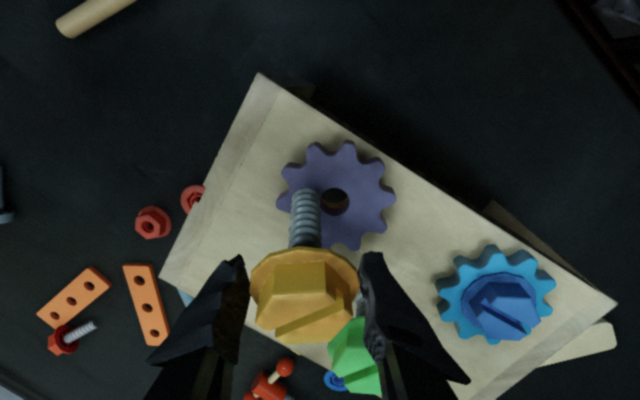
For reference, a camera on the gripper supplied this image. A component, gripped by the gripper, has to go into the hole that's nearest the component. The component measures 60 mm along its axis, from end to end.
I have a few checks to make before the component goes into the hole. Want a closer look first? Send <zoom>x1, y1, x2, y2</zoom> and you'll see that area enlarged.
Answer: <zoom>250, 150, 370, 270</zoom>
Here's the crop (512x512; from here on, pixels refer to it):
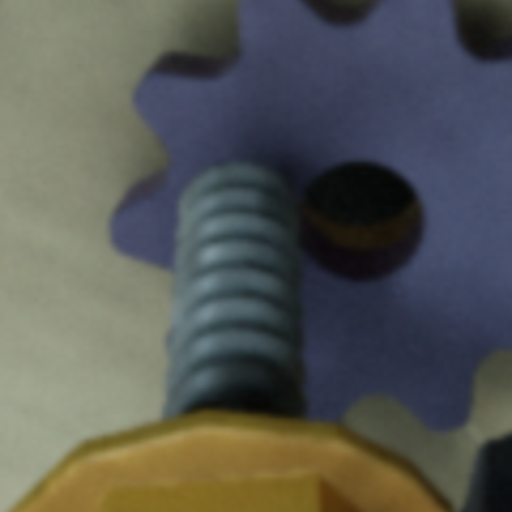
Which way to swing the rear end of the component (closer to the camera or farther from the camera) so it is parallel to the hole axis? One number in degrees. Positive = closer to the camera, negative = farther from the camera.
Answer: 14
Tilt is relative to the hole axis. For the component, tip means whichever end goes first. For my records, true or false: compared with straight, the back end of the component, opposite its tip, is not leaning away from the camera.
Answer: False
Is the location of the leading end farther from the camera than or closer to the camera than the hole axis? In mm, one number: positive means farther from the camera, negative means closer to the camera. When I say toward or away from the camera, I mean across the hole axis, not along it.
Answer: -1
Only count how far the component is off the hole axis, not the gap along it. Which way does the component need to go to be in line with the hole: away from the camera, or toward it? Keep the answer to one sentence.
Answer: It needs to go away from the camera.
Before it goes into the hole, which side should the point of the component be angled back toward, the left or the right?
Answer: It should be angled back toward the right.
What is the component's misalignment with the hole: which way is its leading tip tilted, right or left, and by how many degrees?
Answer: Left, 10 degrees
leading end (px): [243, 199]
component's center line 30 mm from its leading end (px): [240, 411]
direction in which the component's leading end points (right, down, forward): [-0.03, -0.60, 0.80]
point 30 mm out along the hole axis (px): [341, 352]
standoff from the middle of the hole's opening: 5 mm
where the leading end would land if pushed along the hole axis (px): [249, 182]
